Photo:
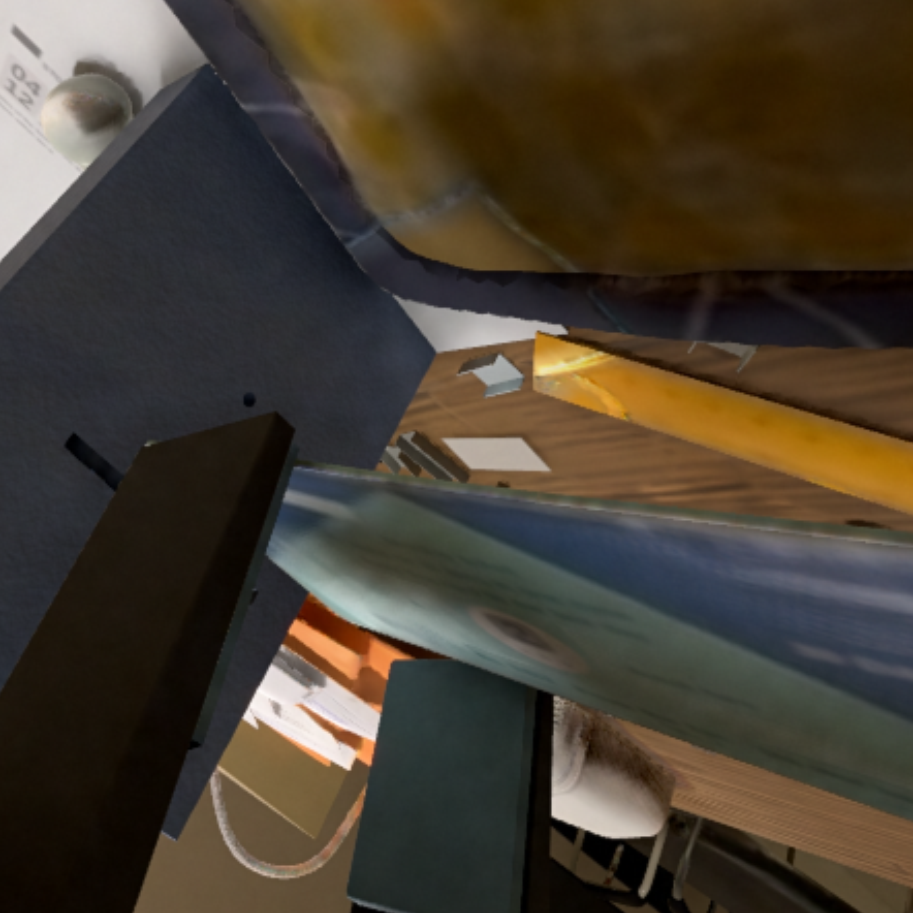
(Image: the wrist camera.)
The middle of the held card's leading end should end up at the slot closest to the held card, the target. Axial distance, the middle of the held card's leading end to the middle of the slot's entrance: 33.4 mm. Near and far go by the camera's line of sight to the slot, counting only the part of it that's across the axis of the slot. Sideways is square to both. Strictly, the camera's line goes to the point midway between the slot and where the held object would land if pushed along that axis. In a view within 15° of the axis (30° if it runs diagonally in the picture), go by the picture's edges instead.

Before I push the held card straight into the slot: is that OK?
No. Shift the held card 2.2 mm toward the bottom of the picture and 2.4 mm away from the viewer. Then guide it straight in.
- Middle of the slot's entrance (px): (167, 525)
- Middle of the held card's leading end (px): (247, 536)
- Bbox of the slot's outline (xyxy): [64, 439, 257, 600]
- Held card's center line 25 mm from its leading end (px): (330, 559)
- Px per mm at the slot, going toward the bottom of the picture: 4.5
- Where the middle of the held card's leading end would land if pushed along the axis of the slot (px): (162, 512)
